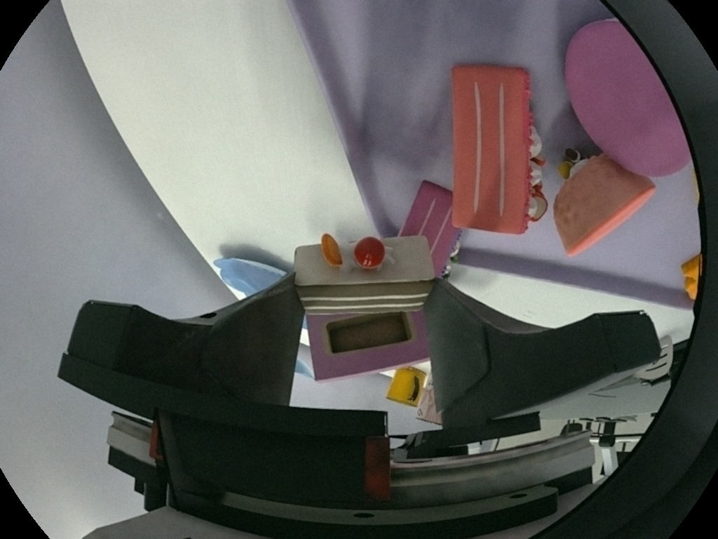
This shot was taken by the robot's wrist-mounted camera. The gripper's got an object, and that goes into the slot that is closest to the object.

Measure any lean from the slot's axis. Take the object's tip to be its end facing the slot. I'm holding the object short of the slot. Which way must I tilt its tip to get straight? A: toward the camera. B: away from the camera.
B

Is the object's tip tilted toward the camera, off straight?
Yes.

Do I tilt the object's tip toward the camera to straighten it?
No.

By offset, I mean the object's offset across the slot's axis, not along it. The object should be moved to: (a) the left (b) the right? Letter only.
b

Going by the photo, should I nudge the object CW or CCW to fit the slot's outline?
Nudge it 8° CCW.

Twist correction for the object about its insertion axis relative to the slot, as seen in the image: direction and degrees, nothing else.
counterclockwise 8°

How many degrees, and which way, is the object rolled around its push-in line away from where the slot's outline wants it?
8° clockwise.

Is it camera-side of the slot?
No.

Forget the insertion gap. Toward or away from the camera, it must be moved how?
Toward the camera
